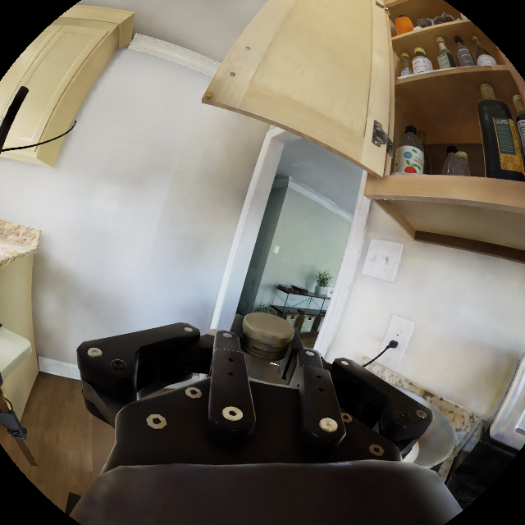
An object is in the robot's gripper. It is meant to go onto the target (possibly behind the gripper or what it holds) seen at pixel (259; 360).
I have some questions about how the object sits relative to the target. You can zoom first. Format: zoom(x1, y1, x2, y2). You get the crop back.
zoom(230, 290, 330, 390)
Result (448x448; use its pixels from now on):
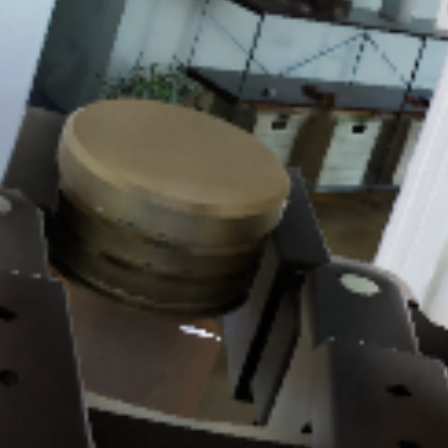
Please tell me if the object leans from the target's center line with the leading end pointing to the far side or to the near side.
Far side
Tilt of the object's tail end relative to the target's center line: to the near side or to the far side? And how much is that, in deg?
Near side, 6°
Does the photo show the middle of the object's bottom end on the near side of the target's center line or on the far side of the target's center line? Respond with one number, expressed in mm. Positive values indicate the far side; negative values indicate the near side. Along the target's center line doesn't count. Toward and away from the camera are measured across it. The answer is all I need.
4
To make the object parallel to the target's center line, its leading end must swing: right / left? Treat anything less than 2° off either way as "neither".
neither
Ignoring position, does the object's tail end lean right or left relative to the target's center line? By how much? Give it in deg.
0°
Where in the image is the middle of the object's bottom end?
(147, 254)
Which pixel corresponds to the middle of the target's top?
(133, 316)
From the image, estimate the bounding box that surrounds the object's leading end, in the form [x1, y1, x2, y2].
[37, 195, 255, 322]
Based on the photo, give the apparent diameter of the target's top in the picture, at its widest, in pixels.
182 px
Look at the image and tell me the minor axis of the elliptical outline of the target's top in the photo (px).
83 px
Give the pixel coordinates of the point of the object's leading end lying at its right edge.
(255, 285)
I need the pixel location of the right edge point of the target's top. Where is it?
(222, 343)
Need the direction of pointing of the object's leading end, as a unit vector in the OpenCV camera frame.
[-0.25, 0.95, 0.16]
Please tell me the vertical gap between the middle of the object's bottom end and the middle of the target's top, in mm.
8 mm
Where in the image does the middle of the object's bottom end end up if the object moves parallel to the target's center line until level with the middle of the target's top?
(131, 303)
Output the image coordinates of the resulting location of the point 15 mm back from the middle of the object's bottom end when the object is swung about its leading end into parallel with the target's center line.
(178, 156)
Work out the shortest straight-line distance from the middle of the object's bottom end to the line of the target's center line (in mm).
4 mm
